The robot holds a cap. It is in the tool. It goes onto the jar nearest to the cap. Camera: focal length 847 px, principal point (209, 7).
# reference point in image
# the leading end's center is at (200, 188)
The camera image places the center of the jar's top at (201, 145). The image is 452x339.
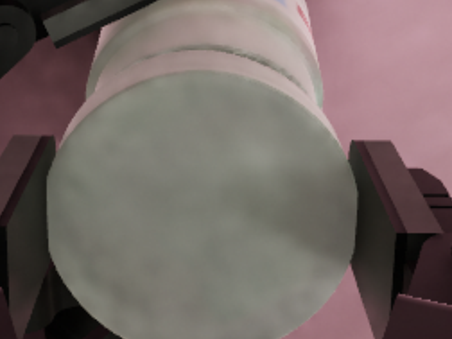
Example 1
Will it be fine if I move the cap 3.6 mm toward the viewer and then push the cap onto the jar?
Not yet. Swing the cap's back end 13° away from the viewer, pivoting on its leading end. Then make that move, and push it straight on.
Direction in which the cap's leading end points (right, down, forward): [0.01, -0.24, 0.97]
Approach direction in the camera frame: [0.01, -0.46, 0.89]
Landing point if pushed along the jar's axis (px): (201, 160)
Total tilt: 13°
